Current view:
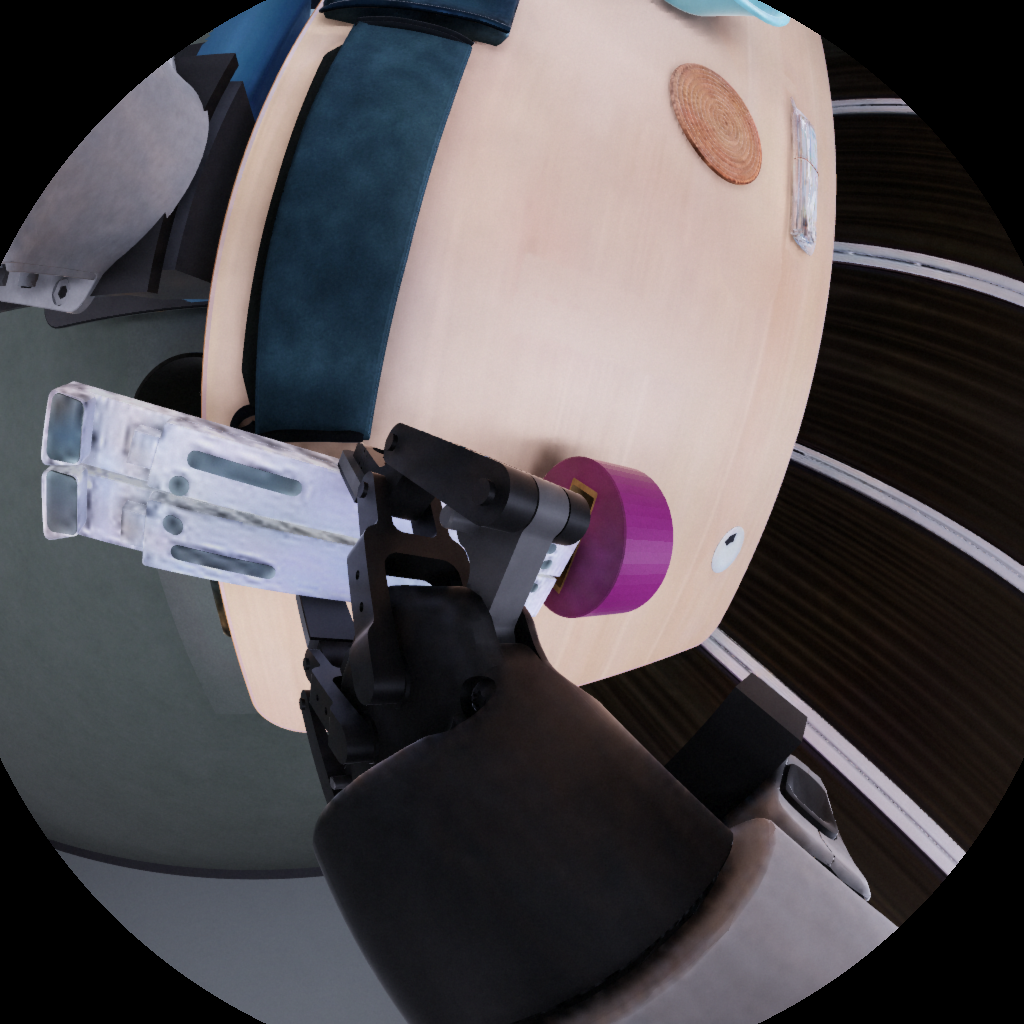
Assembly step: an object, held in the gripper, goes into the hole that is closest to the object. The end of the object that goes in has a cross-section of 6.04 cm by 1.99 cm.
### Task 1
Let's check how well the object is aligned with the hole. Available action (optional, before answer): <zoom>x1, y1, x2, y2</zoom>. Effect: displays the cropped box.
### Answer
<zoom>180, 220, 730, 770</zoom>
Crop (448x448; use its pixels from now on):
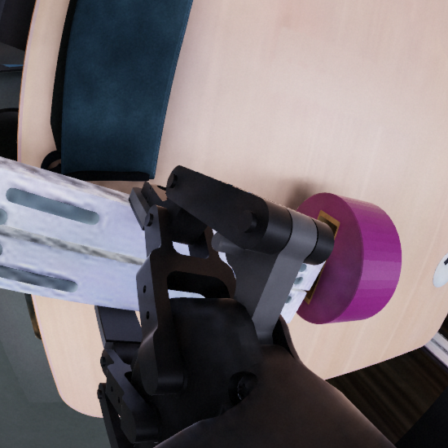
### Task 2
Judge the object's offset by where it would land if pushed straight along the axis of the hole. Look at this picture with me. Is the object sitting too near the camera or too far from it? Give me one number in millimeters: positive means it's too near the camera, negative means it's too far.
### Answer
-2.9 mm
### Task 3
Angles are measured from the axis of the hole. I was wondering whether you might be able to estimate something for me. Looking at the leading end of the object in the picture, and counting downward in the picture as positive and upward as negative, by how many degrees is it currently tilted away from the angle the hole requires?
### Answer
+7°
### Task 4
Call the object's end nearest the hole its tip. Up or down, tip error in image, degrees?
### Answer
Down 7°
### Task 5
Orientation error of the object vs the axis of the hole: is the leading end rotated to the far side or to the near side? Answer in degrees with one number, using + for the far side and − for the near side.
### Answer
13
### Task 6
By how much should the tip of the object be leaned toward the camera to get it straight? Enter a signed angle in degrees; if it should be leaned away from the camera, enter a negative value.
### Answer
13°
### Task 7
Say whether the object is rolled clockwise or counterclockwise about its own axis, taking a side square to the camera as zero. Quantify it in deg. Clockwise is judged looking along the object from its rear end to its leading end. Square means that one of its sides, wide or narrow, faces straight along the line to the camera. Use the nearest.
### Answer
Clockwise, 27°
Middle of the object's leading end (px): [300, 286]
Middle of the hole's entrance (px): [315, 257]
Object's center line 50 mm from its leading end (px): [252, 278]
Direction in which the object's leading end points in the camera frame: [0.72, 0.21, 0.66]
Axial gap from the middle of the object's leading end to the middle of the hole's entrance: 11.0 mm
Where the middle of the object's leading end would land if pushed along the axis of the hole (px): [311, 286]
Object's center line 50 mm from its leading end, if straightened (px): [243, 285]
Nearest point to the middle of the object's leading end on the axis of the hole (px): [304, 257]
